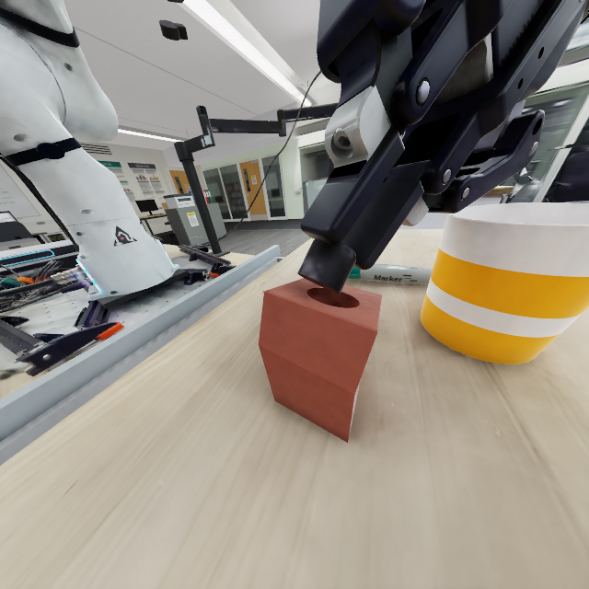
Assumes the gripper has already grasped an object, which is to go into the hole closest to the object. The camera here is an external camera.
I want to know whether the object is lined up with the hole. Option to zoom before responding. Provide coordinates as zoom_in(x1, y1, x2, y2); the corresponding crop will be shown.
zoom_in(220, 190, 400, 370)
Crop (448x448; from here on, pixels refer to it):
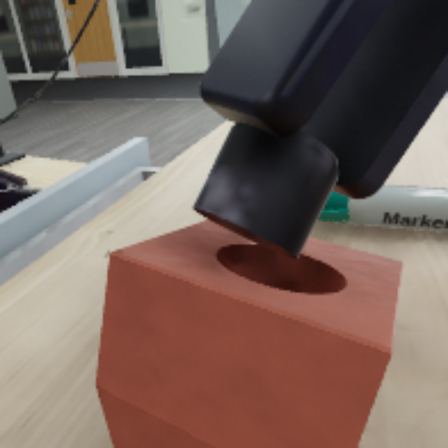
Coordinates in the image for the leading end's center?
(244, 233)
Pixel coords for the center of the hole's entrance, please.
(280, 265)
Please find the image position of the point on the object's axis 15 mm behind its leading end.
(282, 155)
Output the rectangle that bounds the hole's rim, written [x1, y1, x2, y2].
[216, 244, 347, 294]
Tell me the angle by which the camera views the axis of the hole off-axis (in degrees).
72.7 deg
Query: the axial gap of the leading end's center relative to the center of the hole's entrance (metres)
0.0050 m
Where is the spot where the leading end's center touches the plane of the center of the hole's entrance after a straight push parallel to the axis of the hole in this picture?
(238, 260)
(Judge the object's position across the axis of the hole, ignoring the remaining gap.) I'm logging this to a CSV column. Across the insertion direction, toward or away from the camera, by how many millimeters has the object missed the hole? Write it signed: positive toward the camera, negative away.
2.2
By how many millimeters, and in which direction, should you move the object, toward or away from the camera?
2.2 mm away from the camera
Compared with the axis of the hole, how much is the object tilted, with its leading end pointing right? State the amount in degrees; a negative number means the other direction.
-13.3
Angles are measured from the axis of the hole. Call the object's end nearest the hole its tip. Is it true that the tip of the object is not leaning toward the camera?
No
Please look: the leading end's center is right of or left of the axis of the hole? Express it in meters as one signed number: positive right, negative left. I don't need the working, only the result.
-0.0074
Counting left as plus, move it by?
-7.4 mm
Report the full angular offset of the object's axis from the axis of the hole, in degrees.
23.1 deg
